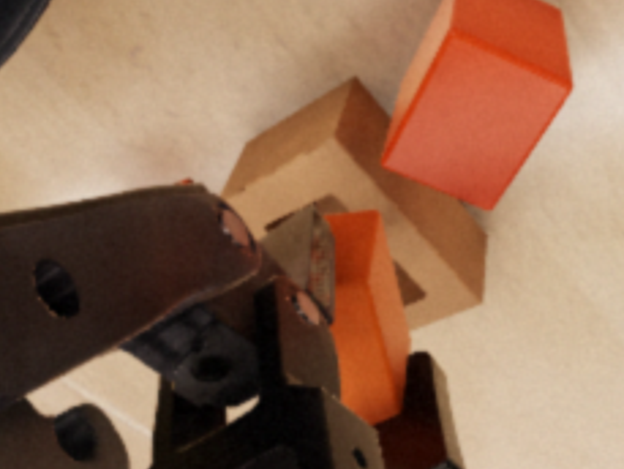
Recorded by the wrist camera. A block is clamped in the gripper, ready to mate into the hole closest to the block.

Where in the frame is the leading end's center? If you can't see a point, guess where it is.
[355, 282]
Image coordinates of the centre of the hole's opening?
[347, 263]
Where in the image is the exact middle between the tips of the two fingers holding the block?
[347, 308]
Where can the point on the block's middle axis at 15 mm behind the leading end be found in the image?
[346, 323]
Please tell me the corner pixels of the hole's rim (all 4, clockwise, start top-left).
[261, 227], [331, 191], [430, 297], [361, 324]
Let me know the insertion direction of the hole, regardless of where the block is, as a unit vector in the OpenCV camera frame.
[0.15, -0.60, 0.78]
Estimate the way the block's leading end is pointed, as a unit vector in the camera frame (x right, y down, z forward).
[0.10, -0.44, 0.89]
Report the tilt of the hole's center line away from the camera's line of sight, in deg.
46
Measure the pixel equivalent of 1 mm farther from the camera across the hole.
2.7
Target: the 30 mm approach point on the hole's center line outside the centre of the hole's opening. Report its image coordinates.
[323, 353]
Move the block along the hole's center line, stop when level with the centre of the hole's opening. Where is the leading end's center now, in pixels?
[369, 222]
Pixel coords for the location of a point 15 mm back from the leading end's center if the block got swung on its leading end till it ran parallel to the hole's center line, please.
[342, 333]
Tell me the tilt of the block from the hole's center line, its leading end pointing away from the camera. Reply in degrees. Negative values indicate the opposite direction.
12
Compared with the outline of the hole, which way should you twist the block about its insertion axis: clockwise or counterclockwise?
Twist it counterclockwise.
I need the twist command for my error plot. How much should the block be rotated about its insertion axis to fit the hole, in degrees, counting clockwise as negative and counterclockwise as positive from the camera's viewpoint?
24°
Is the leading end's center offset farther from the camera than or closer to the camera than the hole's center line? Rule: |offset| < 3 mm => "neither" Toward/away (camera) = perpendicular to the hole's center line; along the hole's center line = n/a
Closer
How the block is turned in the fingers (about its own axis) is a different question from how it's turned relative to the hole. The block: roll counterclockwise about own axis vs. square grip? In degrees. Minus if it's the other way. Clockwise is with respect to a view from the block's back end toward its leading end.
-21
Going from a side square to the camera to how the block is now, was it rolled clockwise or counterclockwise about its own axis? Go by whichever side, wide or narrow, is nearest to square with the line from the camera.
Counterclockwise
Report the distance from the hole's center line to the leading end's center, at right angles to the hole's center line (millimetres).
16.0
